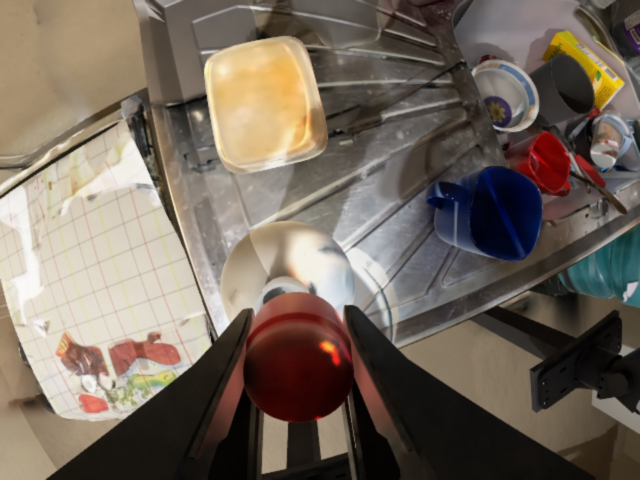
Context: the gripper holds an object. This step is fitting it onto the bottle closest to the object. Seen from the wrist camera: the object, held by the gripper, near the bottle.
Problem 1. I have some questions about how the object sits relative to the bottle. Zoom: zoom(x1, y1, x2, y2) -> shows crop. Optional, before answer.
zoom(230, 240, 390, 400)
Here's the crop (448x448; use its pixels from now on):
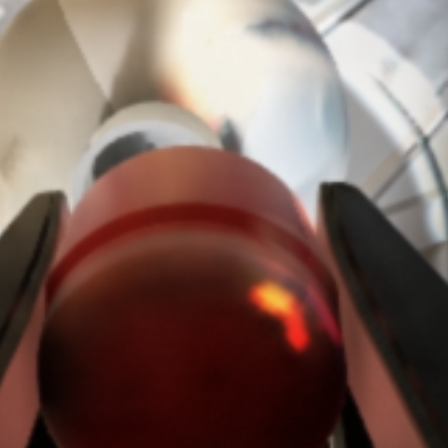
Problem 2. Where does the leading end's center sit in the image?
[190, 264]
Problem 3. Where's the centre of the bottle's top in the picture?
[151, 198]
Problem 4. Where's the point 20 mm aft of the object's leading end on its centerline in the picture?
[191, 345]
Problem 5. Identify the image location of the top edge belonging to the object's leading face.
[188, 141]
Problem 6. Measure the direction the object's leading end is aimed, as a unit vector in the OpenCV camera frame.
[-0.07, -0.09, 0.99]
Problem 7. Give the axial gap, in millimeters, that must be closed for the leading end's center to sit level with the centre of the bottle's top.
Hard to tell when looking along the axis: roughly 20 to 34 mm. A side view would help.
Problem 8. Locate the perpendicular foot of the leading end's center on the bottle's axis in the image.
[140, 263]
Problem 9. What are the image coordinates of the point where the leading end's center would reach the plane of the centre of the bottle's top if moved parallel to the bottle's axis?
[190, 199]
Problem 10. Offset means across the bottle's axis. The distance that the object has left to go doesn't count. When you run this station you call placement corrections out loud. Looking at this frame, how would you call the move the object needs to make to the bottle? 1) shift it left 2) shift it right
1
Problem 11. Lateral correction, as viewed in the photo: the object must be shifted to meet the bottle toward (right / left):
Left
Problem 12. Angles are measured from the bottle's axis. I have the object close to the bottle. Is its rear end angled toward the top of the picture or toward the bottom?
Bottom
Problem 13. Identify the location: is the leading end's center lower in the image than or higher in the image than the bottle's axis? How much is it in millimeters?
0.1 mm lower
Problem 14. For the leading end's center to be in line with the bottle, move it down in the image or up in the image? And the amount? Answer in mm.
0.1 mm up
